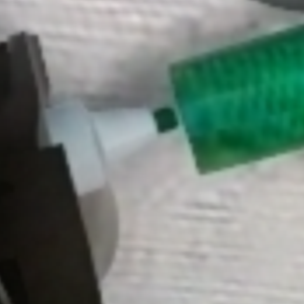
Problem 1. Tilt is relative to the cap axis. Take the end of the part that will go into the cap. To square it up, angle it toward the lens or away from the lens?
Toward the lens

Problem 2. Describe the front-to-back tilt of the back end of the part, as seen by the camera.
Leaning toward the camera
